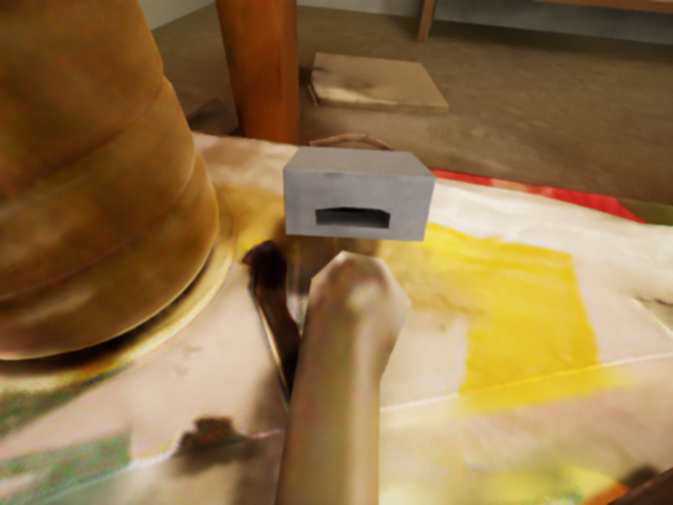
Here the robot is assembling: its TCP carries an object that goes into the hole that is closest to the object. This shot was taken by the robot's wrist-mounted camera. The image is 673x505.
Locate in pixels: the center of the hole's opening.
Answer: [352, 217]
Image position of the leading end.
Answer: [359, 256]
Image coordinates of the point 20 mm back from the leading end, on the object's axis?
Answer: [357, 356]
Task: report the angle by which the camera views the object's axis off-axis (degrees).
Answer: 48
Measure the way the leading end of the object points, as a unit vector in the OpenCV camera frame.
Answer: [0.07, -0.73, 0.68]
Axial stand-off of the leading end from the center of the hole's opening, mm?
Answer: 22 mm
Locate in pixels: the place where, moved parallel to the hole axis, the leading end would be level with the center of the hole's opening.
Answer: [356, 214]
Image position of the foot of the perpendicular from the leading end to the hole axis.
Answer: [354, 260]
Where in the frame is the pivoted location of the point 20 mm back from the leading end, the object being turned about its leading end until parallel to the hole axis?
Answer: [365, 327]
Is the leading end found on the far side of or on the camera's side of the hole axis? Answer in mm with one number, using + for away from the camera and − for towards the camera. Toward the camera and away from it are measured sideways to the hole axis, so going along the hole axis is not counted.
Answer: -1
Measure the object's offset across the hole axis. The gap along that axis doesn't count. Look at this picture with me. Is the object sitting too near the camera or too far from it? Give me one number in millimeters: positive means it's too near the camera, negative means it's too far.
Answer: +1 mm
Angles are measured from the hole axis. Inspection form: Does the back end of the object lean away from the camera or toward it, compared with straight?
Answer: The back end leans 19° away from the camera.
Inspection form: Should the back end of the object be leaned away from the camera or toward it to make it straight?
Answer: The back end should be leaned 19° toward the camera.
